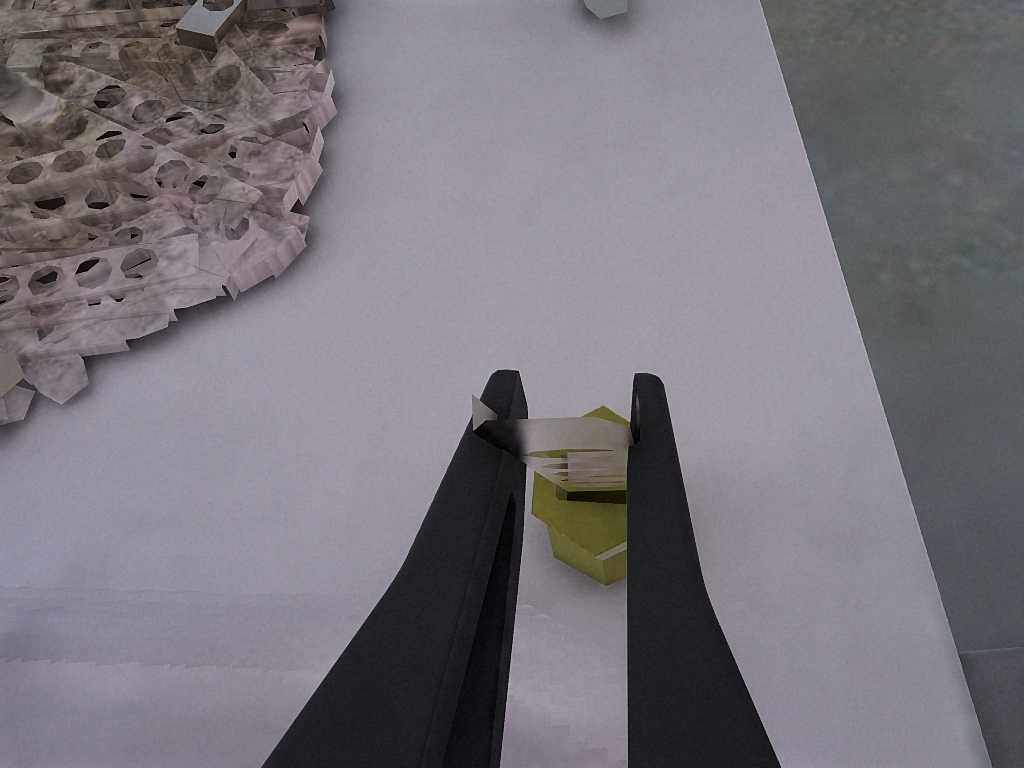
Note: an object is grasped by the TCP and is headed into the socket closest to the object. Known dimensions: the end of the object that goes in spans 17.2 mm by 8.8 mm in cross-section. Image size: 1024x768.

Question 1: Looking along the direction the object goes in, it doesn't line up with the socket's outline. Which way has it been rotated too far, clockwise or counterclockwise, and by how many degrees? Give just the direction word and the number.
counterclockwise 5
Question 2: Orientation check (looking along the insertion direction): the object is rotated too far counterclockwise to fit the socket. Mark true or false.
True
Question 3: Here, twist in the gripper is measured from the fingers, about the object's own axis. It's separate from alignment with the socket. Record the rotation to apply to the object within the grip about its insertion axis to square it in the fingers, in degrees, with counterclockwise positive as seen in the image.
-4°
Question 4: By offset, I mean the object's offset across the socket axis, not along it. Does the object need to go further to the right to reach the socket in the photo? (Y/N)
N
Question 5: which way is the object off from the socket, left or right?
right
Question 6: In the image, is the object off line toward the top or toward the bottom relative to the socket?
Toward the top
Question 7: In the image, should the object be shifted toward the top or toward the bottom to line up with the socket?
Toward the bottom
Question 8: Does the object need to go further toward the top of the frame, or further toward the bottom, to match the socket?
Further toward the bottom
